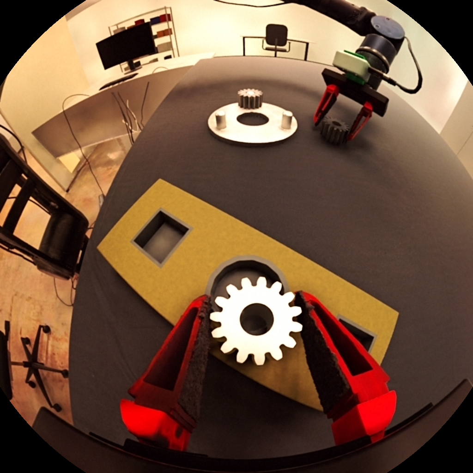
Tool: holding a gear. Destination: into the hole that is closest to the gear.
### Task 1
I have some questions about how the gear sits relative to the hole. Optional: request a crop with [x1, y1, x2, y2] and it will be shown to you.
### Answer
[170, 240, 380, 450]
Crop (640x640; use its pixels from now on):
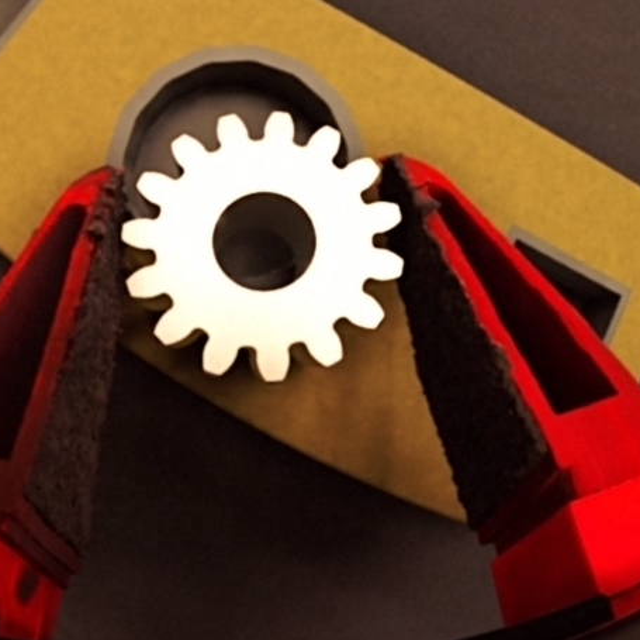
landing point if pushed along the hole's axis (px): (254, 266)
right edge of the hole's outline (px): (349, 162)
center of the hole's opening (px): (236, 166)
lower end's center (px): (255, 266)
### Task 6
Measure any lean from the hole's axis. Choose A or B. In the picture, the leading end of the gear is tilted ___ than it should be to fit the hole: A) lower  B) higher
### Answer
A
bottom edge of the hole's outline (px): (237, 280)
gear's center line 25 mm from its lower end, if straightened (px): (265, 265)
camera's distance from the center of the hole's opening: 11.8 cm
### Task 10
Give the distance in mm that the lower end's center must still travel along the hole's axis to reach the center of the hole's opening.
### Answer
Can't tell exactly when looking along the axis: about 0 to 7 mm. A side view would help.
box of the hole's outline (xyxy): [124, 60, 347, 278]
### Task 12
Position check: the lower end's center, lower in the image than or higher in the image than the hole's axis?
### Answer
lower
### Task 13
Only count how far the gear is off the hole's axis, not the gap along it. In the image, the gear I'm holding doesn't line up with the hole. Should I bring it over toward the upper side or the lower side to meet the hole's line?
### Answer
upper
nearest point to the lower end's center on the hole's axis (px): (236, 163)
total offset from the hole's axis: 20.3 mm
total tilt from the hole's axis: 9 degrees
